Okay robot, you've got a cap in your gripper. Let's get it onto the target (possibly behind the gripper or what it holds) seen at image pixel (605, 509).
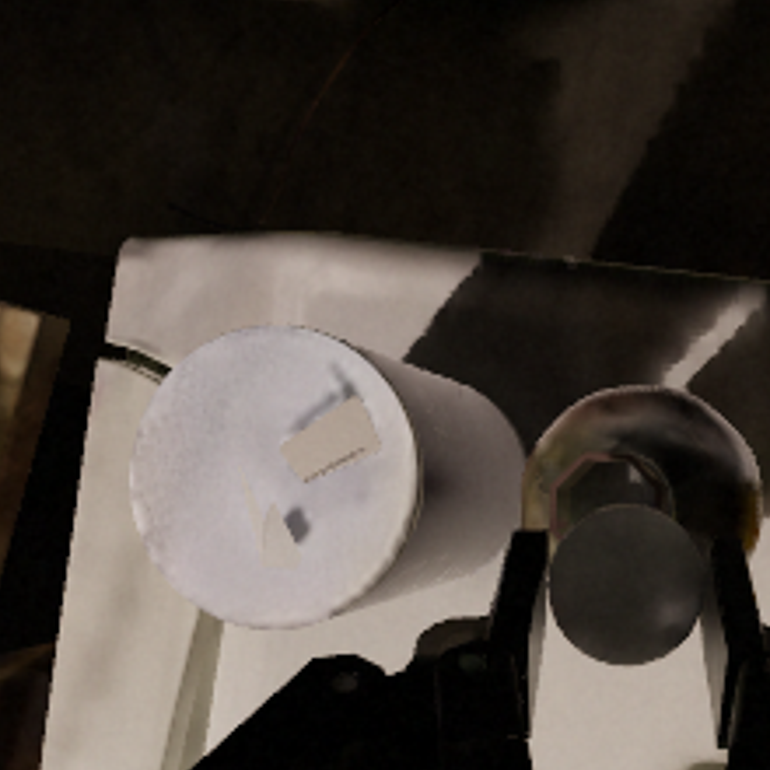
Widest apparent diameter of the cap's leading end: 151 px
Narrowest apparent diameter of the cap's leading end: 149 px

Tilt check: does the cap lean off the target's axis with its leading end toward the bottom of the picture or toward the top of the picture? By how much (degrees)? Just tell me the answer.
Up, 0.2 degrees
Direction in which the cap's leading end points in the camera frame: [-0.03, 0.02, 1.00]

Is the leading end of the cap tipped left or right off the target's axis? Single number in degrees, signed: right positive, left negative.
-9.1

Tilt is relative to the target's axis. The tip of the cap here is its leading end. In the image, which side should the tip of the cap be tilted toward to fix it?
Right

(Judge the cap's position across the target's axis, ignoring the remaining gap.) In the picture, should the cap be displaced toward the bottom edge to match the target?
No

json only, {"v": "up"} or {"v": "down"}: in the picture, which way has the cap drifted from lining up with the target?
{"v": "down"}

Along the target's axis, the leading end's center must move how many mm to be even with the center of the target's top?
Hard to tell when looking along the axis: roughly 0 to 19 mm. A side view would settle it.
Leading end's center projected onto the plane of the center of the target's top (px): (628, 575)
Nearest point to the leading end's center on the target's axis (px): (601, 509)
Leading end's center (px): (625, 578)

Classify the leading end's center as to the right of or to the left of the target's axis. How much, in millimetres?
Right, 5.0 mm

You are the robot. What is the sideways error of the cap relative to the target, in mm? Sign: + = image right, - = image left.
+5.0 mm
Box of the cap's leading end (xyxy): [550, 502, 699, 653]
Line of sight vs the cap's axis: 5.4 degrees
